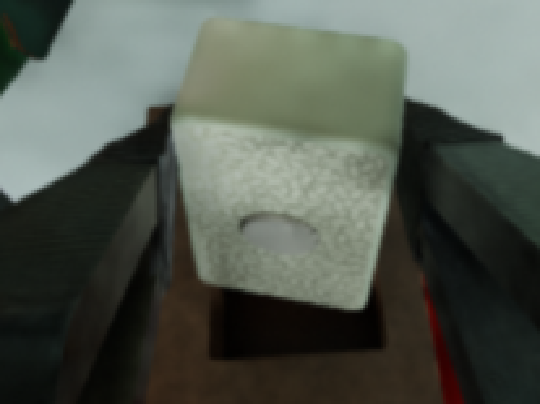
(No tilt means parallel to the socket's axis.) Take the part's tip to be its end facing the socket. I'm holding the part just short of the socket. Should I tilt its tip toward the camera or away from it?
Toward the camera.
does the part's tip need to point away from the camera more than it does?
no
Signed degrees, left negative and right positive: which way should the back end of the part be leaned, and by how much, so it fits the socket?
-3°
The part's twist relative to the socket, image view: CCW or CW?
CW
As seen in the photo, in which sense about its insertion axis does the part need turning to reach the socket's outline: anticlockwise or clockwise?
anticlockwise
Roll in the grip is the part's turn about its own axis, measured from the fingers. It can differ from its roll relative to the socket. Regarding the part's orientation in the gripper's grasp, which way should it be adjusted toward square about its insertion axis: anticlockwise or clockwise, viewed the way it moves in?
Anticlockwise
